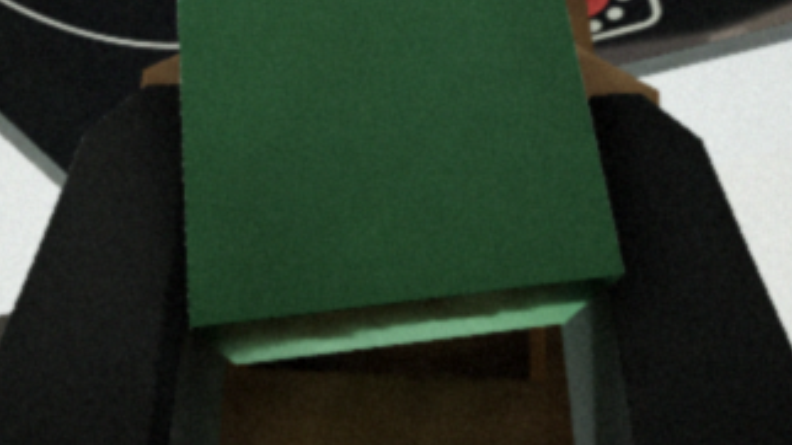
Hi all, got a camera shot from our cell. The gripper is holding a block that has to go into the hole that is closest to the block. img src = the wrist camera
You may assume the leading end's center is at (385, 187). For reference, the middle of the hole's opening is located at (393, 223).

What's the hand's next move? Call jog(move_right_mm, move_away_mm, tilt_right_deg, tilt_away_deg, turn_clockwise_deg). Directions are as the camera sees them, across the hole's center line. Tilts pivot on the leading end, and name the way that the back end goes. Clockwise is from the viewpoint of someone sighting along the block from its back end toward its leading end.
jog(0.9, -0.2, -1, 0, 10)

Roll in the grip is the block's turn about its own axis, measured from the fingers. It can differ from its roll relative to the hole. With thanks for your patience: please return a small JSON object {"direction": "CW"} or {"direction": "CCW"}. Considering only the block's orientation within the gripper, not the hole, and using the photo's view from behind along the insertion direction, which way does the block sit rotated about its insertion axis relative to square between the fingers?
{"direction": "CCW"}

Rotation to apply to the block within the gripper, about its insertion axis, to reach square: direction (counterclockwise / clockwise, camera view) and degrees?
clockwise, 6.9°
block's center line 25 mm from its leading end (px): (386, 108)
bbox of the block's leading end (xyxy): [217, 33, 571, 365]
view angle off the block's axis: 17.4°
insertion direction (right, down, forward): [-0.01, 0.38, 0.93]
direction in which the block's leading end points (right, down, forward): [-0.03, 0.37, 0.93]
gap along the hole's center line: 16 mm
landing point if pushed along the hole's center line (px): (387, 222)
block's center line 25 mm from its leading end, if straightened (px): (381, 108)
